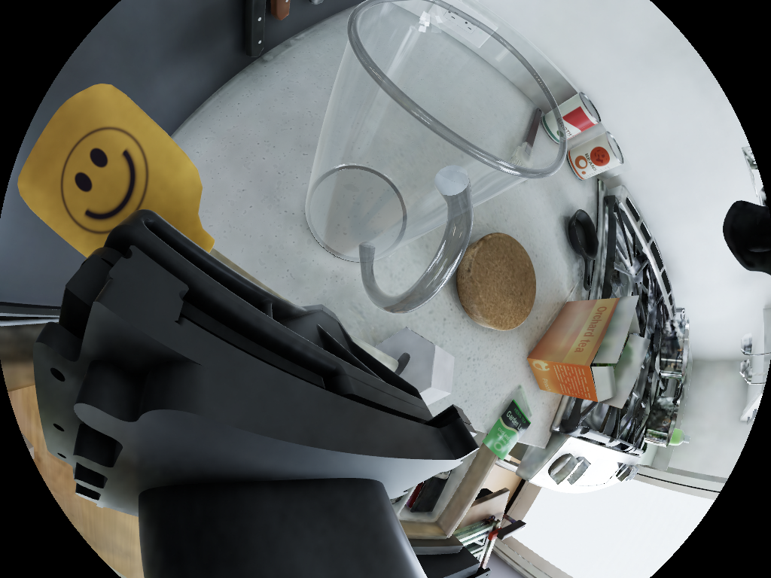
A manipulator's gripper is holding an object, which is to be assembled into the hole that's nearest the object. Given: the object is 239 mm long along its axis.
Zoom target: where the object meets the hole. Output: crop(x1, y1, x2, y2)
crop(350, 320, 450, 420)
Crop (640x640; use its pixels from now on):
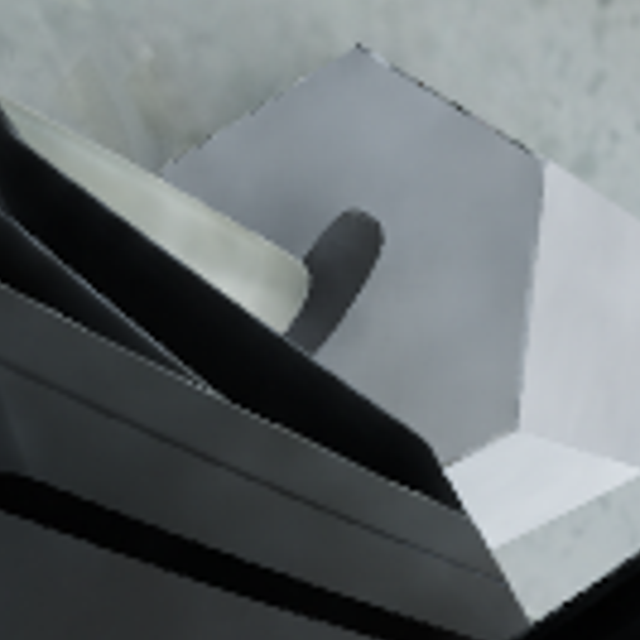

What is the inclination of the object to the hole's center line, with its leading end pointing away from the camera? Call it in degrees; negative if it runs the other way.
1

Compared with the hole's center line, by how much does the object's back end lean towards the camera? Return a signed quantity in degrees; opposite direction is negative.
1

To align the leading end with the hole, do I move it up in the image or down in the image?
Up

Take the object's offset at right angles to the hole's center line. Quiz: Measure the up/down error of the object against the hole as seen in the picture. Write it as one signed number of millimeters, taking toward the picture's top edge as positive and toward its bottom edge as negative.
-7.0 mm

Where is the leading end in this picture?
[267, 329]

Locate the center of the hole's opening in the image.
[322, 288]

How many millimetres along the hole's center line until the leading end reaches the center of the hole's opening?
9.7 mm

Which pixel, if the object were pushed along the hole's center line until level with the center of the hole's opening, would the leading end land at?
[310, 345]

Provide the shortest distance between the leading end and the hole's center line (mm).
7.1
